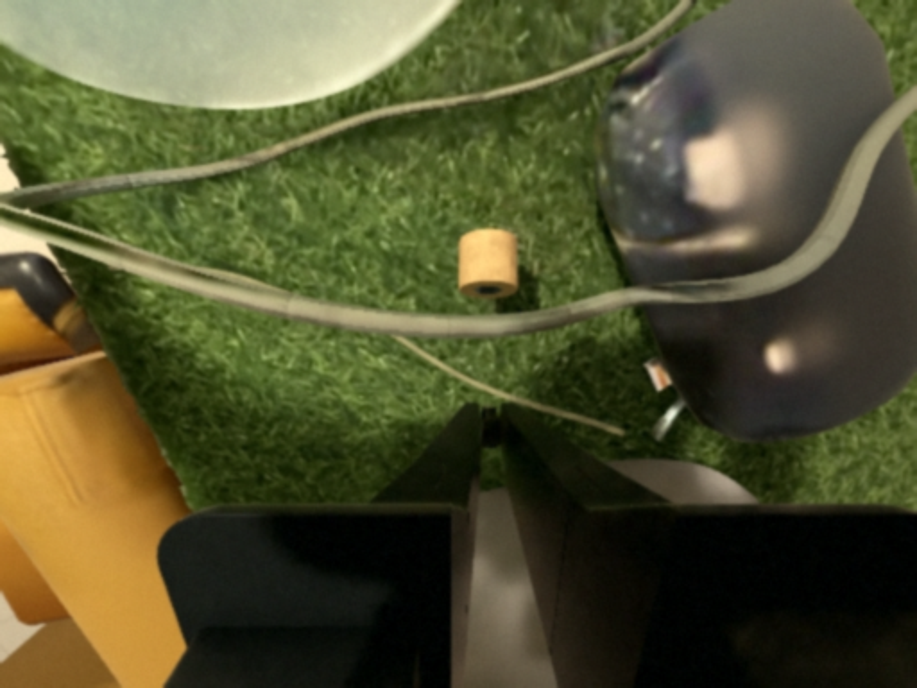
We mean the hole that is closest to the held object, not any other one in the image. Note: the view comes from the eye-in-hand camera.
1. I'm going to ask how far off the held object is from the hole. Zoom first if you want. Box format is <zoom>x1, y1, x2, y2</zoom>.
<zoom>380, 200, 680, 500</zoom>
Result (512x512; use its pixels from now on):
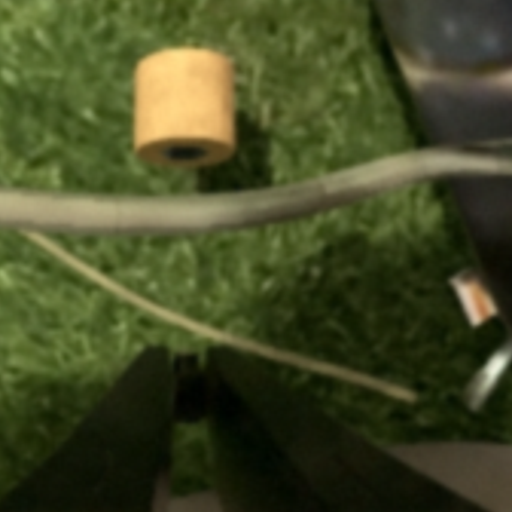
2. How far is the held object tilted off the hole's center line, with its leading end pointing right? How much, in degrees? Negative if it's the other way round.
1
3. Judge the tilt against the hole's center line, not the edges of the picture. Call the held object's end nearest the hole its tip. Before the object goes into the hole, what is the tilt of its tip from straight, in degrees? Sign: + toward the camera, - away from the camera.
+15°
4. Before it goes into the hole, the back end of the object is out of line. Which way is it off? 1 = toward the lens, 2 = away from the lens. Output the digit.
2
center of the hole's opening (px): (184, 153)
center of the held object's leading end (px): (186, 352)
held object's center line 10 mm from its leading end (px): (185, 407)
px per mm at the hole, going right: 5.2
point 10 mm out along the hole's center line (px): (184, 204)
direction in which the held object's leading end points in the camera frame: [0.01, -0.99, -0.12]
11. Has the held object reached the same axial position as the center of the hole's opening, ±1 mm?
no
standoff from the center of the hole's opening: 37 mm
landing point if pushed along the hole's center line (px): (186, 146)
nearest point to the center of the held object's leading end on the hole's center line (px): (184, 351)
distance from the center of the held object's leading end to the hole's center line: 4 mm
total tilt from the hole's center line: 15 degrees
